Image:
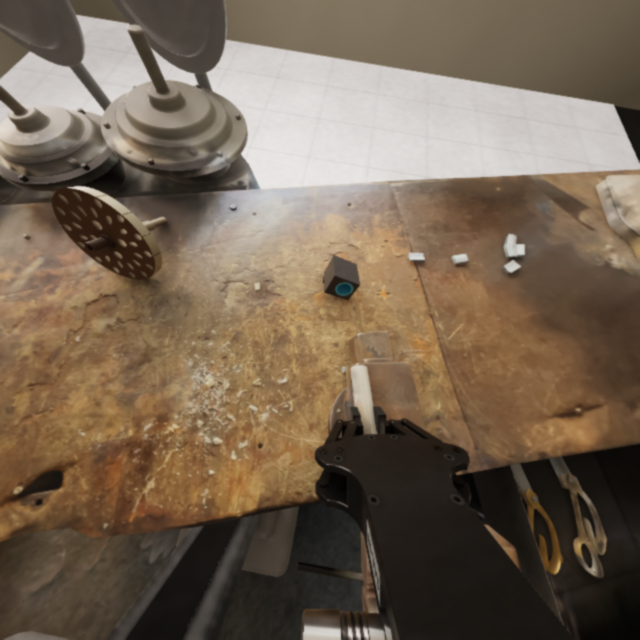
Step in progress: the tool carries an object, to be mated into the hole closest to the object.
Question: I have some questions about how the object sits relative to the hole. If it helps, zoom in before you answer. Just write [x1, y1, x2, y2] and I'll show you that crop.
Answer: [270, 240, 500, 470]
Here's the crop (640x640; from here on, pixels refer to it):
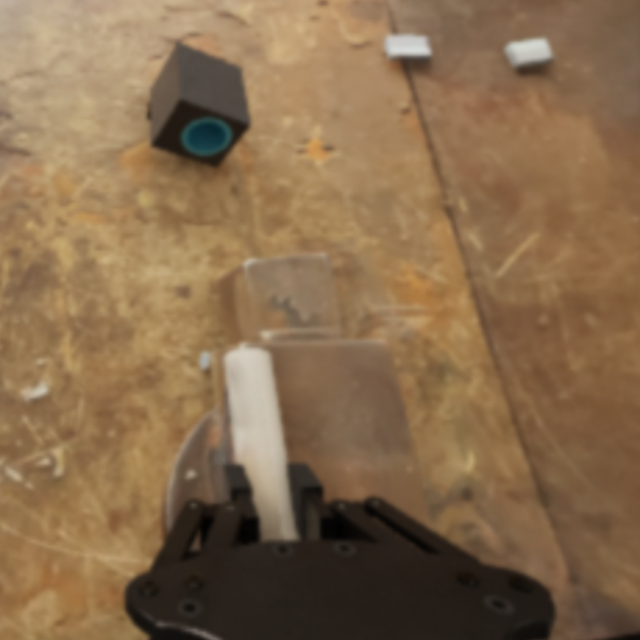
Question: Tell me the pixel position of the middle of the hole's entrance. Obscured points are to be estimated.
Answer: (206, 137)
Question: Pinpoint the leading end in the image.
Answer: (247, 355)
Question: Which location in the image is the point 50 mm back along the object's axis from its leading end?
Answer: (265, 496)
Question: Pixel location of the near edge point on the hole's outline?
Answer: (204, 121)
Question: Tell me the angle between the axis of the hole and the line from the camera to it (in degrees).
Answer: 42.6°
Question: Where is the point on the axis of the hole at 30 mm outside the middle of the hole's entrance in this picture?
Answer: (210, 179)
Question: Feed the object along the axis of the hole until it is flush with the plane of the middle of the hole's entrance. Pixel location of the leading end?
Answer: (222, 153)
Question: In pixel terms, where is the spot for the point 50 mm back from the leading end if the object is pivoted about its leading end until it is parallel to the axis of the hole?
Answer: (263, 494)
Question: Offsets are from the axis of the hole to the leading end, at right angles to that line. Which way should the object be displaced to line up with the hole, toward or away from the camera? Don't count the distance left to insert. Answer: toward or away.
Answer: toward
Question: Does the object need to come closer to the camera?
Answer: Yes.
